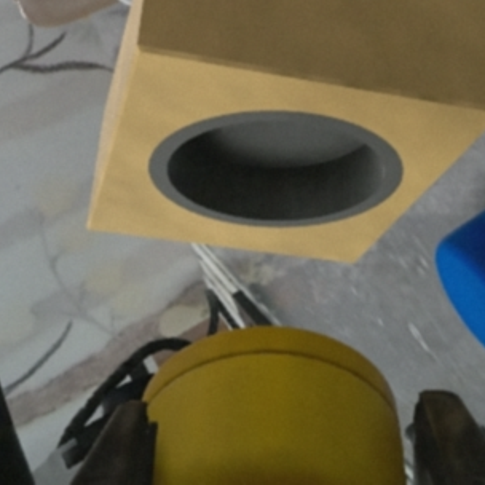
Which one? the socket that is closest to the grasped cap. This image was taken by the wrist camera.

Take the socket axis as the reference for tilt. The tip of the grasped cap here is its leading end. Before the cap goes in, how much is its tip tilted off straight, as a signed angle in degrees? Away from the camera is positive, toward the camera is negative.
+28°

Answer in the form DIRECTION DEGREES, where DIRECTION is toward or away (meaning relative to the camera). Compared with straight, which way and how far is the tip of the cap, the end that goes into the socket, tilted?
away 28

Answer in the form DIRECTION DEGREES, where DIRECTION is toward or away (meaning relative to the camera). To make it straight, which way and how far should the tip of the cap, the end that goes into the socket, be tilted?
toward 28

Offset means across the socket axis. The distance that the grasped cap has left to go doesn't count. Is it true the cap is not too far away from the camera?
Yes

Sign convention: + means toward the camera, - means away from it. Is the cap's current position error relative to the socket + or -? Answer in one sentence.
The error is +.

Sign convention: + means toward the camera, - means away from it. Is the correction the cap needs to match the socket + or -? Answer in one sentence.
The correction is -.
